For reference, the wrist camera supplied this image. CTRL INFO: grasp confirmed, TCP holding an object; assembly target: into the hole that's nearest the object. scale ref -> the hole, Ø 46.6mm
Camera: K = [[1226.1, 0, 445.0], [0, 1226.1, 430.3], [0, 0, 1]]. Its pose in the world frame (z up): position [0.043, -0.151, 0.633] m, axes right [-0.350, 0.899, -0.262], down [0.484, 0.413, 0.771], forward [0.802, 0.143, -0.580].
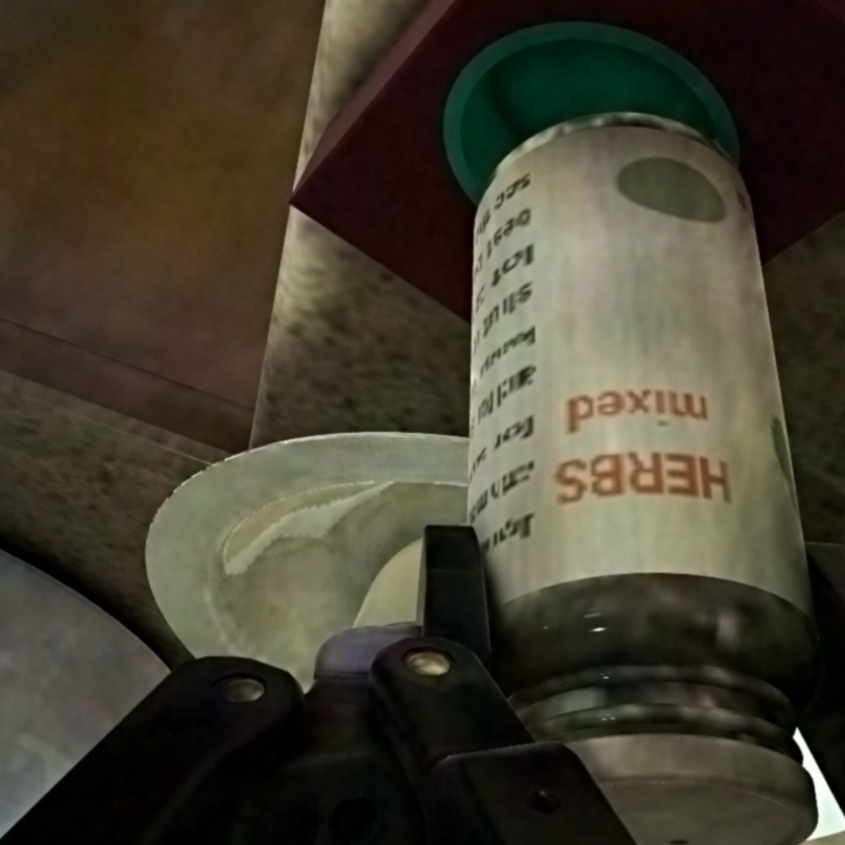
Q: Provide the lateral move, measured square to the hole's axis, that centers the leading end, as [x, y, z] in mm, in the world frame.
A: [3.1, -5.8, 0.0]
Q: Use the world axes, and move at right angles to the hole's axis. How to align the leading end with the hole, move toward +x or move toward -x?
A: +x
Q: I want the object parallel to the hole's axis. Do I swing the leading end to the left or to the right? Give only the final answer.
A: Right
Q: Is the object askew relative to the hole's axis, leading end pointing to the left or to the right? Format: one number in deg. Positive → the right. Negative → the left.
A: -14
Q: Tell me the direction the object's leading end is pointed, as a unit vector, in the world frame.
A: [0.05, -0.23, -0.97]
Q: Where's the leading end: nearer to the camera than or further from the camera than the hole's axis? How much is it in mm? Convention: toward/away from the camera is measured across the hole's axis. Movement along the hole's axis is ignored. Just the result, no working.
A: Nearer, 2 mm
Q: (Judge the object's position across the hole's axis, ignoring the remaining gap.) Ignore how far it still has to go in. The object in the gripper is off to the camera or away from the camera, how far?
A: To the camera, 2 mm.
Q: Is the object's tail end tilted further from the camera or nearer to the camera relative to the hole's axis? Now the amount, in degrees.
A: Further, 1°
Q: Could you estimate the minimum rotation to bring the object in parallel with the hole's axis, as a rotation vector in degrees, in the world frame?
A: [13, 3, 0]
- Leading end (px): (609, 206)
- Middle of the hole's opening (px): (587, 153)
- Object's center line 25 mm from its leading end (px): (617, 320)
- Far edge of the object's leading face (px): (583, 290)
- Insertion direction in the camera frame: [0.26, -0.77, 0.58]
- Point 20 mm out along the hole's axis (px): (563, 229)
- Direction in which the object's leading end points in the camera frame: [0.03, -0.82, 0.57]
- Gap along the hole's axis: 13 mm
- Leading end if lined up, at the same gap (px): (571, 203)
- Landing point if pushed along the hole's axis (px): (623, 155)
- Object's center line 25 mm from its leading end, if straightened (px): (580, 311)
